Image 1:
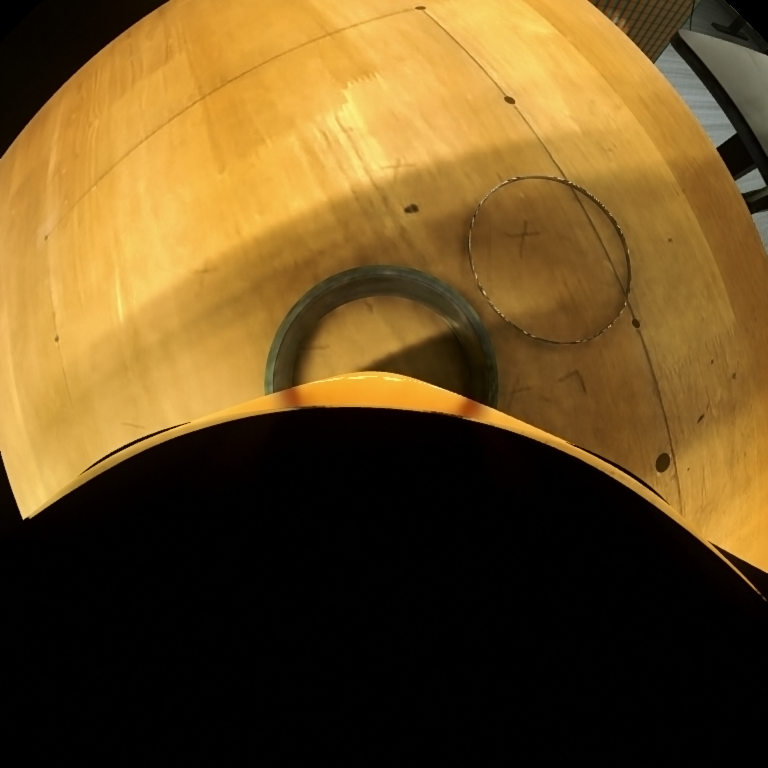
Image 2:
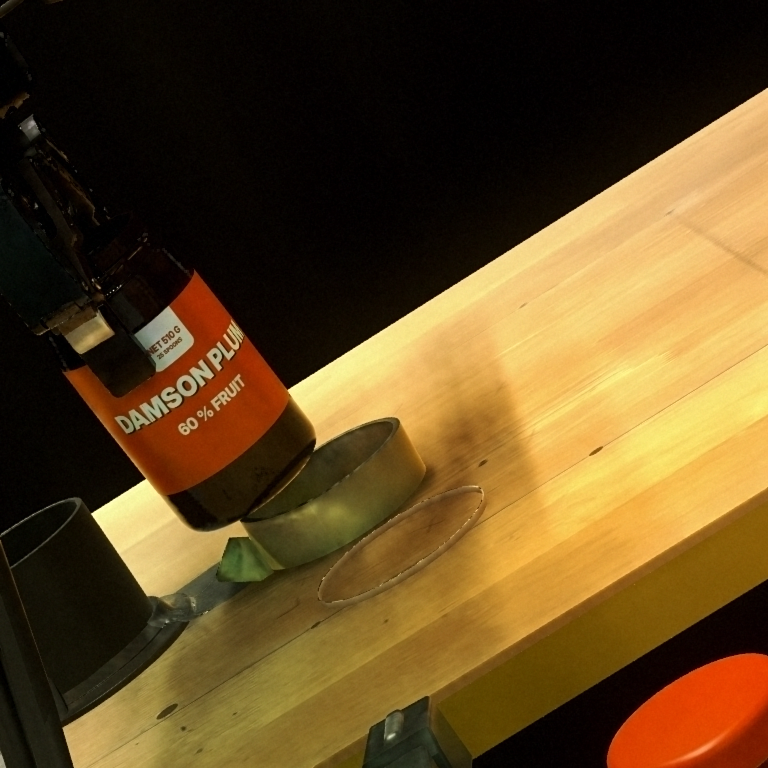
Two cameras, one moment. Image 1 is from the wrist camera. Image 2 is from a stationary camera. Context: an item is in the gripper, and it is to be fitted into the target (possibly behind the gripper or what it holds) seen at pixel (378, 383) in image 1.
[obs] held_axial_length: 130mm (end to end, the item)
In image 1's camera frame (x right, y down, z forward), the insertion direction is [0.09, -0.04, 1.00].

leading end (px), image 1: (372, 480)
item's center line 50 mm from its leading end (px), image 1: (369, 560)
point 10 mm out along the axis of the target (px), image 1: (374, 384)
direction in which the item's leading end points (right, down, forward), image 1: [-0.02, -0.05, 1.00]
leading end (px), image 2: (257, 485)
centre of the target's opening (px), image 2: (320, 470)
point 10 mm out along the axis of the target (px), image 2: (307, 452)
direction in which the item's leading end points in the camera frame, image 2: [0.57, 0.77, 0.28]
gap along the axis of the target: 6.2 mm
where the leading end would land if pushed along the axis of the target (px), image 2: (264, 497)
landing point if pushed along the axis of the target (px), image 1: (374, 475)

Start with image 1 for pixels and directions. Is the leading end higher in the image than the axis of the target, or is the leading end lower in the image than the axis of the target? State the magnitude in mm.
lower, 31.6 mm

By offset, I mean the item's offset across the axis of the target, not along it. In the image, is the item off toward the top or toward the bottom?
Bottom

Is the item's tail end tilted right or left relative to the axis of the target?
right

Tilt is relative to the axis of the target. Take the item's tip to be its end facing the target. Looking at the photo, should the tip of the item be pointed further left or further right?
It should be pointed further right.

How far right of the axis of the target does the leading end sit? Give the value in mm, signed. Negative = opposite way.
-1.3

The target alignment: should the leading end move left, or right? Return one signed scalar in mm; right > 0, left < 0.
1.3

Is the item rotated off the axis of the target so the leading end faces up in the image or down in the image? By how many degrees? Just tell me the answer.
up, 1°
